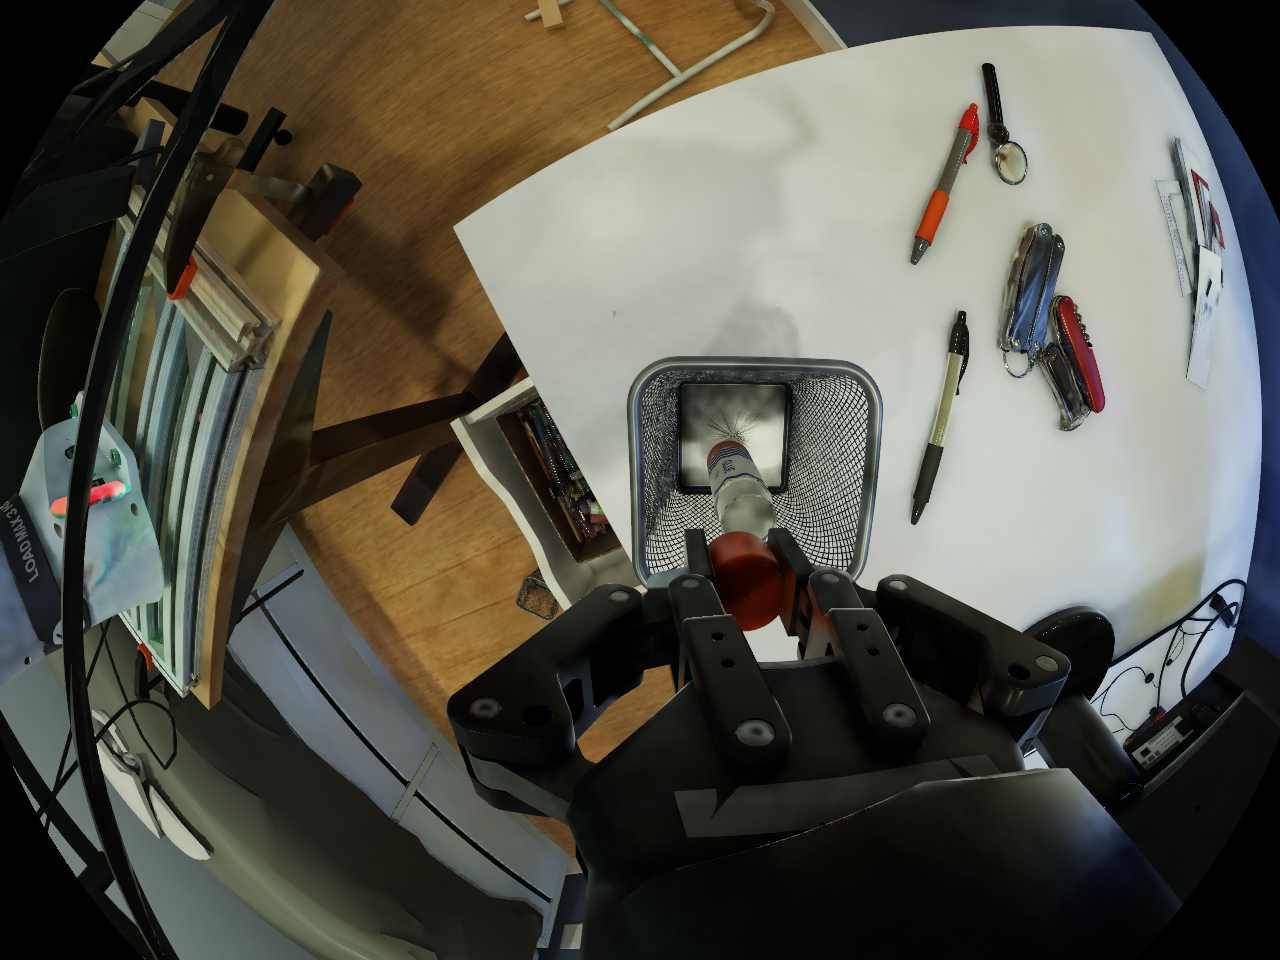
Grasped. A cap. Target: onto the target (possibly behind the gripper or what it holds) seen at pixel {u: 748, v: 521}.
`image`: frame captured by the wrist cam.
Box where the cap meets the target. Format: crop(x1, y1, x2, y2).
crop(630, 460, 840, 670)
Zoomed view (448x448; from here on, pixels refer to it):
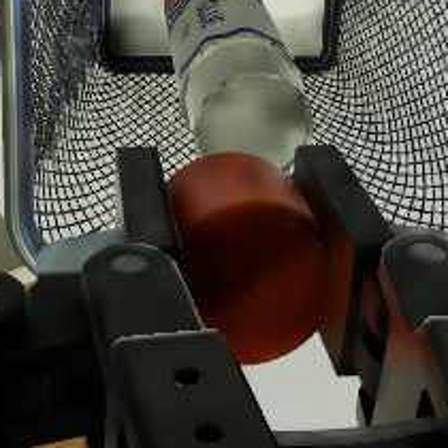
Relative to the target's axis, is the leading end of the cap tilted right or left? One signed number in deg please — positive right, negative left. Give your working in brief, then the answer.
Leading end at x=225, y=228
20 mm back along its center line: x=247, y=277
If it were straight, that would be at x=237, y=288
The difference has a component of 12.2 px right
At about 6.7 px/mm, that's 12.2 / 6.7 = 1.8 mm
Its tail end leans asin(1.8 / 20) = 5° that way, so its leading end points left
Final answer: -5
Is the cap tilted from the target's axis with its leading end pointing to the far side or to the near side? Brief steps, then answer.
If it were straight, the cap would be seen about 27° from end-on
It's seen about 24° from end-on
Its tail end leans 27 - 24 = 3° to the near side, so its leading end points to the far side
Final answer: Far side
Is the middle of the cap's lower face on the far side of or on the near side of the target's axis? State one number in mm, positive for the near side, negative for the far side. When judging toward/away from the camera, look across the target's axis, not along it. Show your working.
Leading end at x=225, y=228, target at x=253, y=130
Gap along the axis ≈ 28.9 mm
Pushed straight on, it lands at x=212, y=161
Its miss has a component of 18.6 px to the far side
Scale that way ≈ 4.78 px/mm
Offset = 18.6 / 4.78 = 3.9 mm
Final answer: -3.9
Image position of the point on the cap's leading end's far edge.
x=244, y=297
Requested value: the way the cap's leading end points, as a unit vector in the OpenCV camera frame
[0.03, -0.20, 0.98]
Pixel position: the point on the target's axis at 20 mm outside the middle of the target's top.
x=267, y=172
